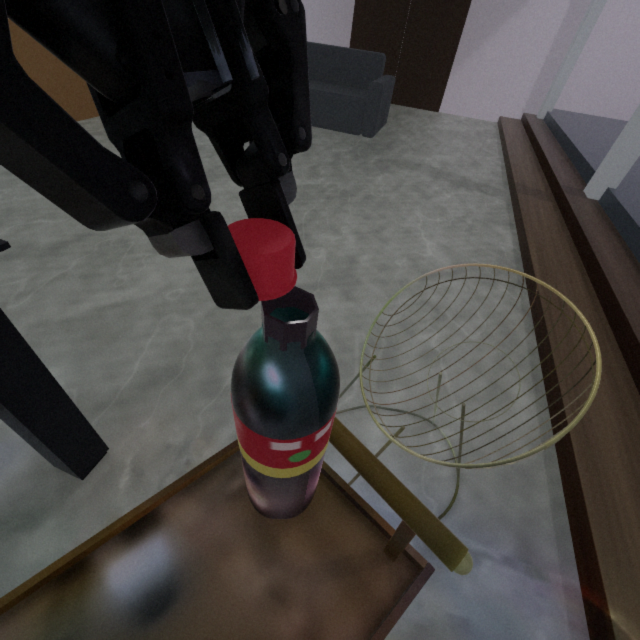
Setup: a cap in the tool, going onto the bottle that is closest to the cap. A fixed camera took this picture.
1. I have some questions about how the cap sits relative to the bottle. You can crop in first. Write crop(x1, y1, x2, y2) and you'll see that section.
crop(180, 190, 360, 370)
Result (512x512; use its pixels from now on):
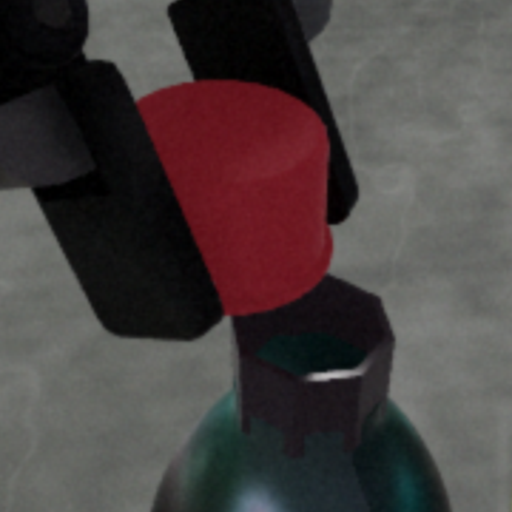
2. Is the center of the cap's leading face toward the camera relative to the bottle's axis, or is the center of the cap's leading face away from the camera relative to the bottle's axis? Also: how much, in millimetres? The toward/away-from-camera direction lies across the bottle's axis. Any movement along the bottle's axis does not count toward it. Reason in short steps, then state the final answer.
Bottom at [227, 247], bottle at [312, 324]
Gap along the axis ≈ 7.6 mm
Pushed straight on, it lands at [228, 285]
Its miss has a component of 37.8 px away from the camera
Scale that way ≈ 4.06 px/mm
Offset = 37.8 / 4.06 = 9.3 mm
Answer: Away, 9.3 mm
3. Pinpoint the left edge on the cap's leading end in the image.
[117, 245]
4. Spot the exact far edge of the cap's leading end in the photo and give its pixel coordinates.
[230, 187]
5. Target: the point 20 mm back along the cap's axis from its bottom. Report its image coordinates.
[222, 133]
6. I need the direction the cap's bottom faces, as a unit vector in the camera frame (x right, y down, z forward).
[-0.09, 0.71, 0.70]
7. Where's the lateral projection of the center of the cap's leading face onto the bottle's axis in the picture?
[313, 286]
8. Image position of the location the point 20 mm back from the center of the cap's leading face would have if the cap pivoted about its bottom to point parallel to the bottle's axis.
[222, 132]
